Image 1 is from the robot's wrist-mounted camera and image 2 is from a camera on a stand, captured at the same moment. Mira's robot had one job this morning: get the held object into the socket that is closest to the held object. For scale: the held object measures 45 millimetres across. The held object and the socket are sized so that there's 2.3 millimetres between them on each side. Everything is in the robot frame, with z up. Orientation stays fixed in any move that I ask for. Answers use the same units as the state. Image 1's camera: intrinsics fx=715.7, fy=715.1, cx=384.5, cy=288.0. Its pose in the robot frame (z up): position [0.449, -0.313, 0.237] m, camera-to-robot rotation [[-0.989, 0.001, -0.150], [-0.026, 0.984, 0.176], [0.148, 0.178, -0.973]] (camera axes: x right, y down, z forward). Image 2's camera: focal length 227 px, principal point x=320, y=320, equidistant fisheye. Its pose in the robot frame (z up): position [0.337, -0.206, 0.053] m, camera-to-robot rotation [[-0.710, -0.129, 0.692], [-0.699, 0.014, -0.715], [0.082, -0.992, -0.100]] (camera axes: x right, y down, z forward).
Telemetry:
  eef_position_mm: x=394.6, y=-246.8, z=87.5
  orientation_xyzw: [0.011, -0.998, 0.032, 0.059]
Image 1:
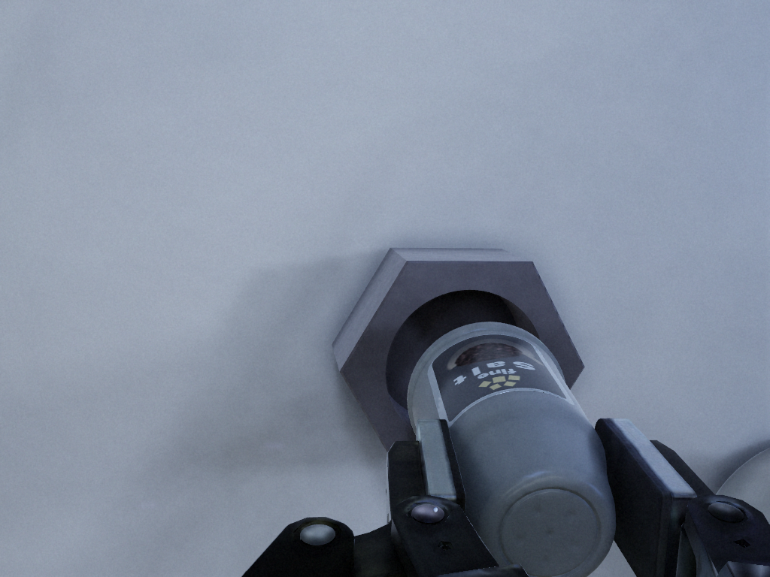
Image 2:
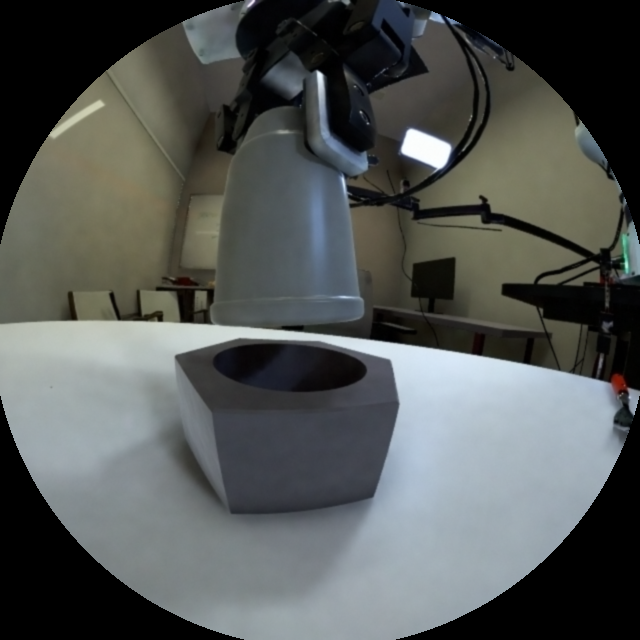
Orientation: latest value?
[0.011, -0.998, 0.032, 0.059]
